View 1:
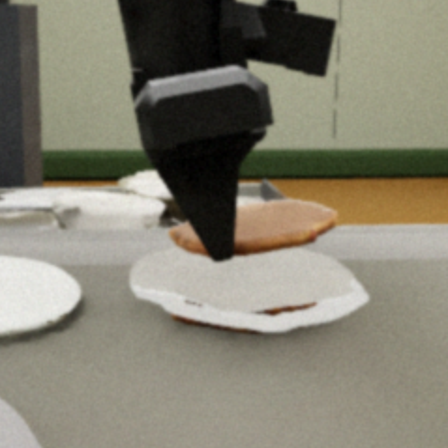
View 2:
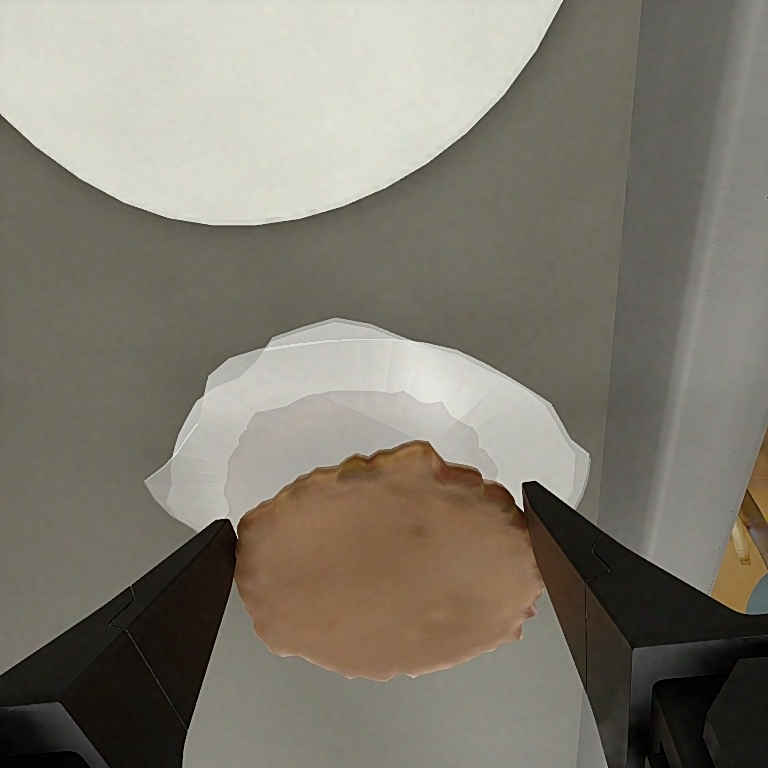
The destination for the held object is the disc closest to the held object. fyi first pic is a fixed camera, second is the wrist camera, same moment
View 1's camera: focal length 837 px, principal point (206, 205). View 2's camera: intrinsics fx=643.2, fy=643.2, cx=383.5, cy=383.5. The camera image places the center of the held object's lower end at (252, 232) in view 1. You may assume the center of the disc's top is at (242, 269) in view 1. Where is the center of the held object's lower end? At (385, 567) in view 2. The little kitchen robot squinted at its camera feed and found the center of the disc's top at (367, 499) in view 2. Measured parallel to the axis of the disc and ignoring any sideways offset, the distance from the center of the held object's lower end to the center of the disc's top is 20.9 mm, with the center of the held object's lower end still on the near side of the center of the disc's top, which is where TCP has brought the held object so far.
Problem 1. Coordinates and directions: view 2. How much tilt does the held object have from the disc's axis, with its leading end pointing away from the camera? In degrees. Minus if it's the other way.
10
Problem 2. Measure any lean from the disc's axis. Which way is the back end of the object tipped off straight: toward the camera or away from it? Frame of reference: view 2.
The back end is tipped toward the camera.
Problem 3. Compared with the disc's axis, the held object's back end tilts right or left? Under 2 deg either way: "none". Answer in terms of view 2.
none
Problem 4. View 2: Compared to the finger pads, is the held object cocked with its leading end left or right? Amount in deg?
0 deg
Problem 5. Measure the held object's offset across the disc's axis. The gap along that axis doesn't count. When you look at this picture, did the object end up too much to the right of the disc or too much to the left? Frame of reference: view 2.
right
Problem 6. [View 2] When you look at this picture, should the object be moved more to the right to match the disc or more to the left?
left
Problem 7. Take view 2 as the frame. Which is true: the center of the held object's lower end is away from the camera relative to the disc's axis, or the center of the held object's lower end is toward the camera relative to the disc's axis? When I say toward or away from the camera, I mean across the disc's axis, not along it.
away
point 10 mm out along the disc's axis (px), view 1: (242, 253)
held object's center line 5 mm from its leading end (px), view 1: (251, 224)
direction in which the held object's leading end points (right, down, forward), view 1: [0.16, 0.96, 0.23]
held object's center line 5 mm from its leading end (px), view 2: (385, 580)
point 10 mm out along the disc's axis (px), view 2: (366, 526)
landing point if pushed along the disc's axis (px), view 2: (385, 509)
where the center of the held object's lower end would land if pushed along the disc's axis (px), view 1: (251, 267)
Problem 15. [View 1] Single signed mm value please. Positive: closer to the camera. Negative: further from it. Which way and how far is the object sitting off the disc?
-6
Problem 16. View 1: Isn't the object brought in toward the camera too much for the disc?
No
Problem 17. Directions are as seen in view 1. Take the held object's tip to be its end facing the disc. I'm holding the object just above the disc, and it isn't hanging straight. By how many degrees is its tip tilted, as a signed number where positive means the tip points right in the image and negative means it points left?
10°
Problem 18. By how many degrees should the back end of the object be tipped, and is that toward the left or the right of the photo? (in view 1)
10°, toward the right.
